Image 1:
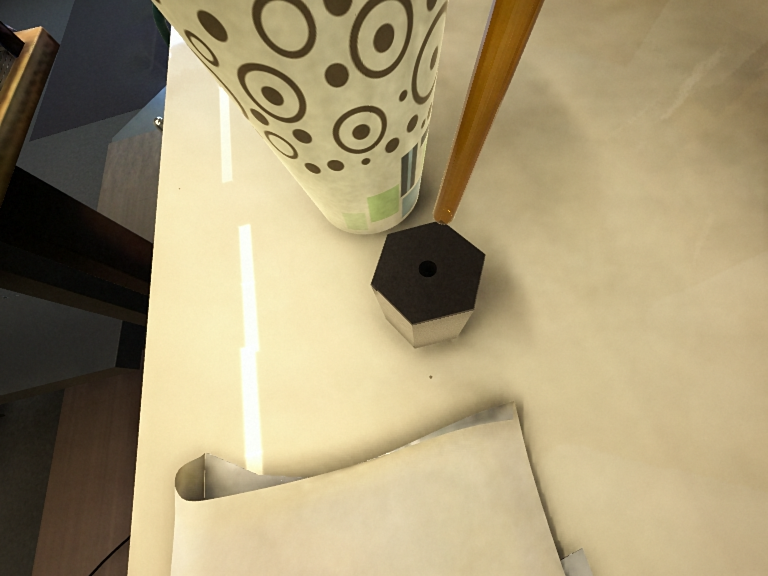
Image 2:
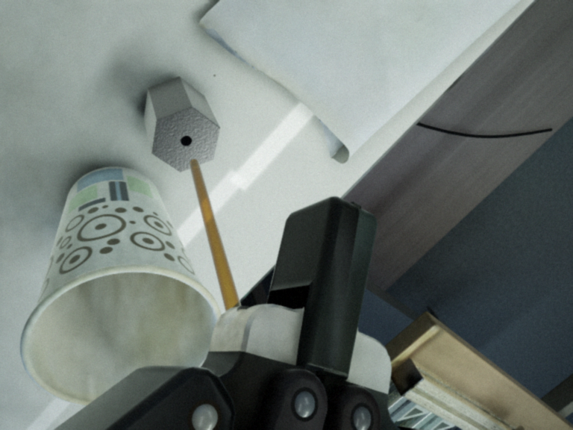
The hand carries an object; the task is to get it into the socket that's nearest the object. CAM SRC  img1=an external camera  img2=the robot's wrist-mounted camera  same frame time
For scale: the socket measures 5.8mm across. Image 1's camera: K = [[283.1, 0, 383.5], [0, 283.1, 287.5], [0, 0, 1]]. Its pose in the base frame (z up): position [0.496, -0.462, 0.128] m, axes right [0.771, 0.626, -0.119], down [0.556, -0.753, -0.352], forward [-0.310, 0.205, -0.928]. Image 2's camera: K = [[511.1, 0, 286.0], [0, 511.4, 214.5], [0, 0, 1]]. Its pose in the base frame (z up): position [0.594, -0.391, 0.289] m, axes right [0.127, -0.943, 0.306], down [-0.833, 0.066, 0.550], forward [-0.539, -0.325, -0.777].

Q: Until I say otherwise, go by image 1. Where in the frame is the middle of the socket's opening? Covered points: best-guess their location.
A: (427, 268)

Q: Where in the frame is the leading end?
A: (442, 216)

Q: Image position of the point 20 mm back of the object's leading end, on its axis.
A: (469, 141)

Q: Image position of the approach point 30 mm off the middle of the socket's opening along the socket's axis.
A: (431, 211)

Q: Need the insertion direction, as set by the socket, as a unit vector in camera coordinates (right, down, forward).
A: [0.12, 0.35, 0.93]

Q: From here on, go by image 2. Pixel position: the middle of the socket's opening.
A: (186, 140)

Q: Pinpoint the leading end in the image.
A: (194, 163)

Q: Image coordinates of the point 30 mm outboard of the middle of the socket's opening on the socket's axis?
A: (196, 168)

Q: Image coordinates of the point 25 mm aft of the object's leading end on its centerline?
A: (199, 184)

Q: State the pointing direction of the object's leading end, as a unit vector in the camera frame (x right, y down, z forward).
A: [-0.26, -0.46, 0.85]

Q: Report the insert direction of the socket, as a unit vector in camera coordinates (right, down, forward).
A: [-0.31, -0.55, 0.78]

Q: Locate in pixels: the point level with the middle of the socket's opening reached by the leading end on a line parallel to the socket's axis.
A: (184, 136)

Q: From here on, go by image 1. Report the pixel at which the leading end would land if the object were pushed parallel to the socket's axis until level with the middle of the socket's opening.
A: (436, 271)

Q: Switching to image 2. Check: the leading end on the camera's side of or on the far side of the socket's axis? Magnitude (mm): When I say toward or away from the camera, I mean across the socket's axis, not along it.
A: 2.7 mm to the camera's side

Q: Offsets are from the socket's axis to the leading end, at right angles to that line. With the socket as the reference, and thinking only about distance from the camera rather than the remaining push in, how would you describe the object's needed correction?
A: Further from the camera

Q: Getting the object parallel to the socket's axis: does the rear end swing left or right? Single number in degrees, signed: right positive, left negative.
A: 2

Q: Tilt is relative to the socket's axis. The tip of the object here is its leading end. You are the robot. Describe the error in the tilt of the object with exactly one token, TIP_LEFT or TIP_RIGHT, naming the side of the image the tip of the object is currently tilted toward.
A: TIP_RIGHT

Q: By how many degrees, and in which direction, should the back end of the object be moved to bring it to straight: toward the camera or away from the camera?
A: 7°, away from the camera
